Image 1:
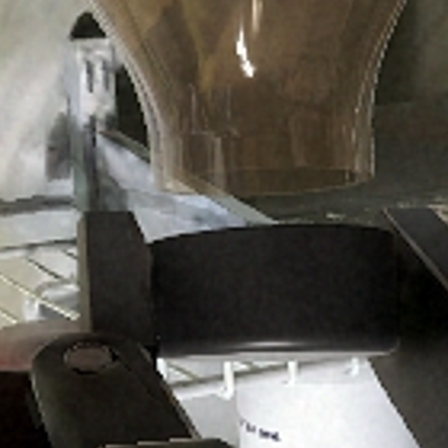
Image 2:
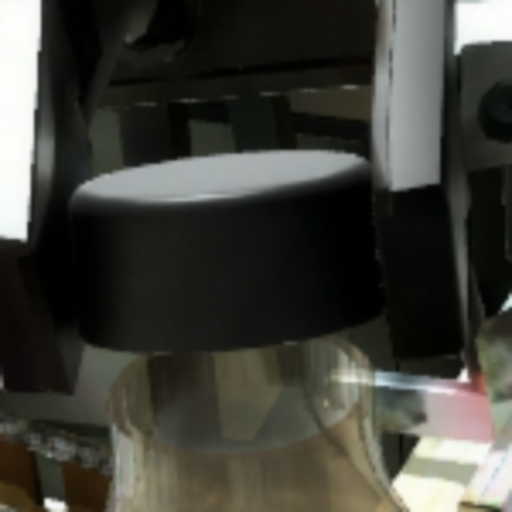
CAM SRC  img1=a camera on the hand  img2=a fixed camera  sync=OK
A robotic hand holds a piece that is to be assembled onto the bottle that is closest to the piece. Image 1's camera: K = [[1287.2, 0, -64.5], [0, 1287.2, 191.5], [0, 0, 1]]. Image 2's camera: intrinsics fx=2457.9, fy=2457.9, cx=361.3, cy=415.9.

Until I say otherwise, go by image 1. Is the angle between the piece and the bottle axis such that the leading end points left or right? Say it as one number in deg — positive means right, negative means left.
-1
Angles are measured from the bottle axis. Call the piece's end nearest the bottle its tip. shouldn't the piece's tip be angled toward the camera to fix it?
yes
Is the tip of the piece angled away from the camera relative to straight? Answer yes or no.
yes
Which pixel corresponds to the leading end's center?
[264, 241]
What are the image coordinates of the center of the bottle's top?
[262, 180]
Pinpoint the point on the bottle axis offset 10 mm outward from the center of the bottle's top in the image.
[266, 261]
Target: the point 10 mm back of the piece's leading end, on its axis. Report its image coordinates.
[269, 323]
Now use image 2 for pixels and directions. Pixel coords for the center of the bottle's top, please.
[243, 389]
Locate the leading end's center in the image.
[235, 319]
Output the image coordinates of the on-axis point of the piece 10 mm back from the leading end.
[224, 215]
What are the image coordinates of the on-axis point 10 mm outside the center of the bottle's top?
[234, 298]
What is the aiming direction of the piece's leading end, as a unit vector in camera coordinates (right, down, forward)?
[0.09, 0.97, 0.24]
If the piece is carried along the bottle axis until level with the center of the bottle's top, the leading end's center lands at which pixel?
[241, 386]
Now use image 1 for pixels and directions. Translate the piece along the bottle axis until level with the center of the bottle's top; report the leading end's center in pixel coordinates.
[261, 181]
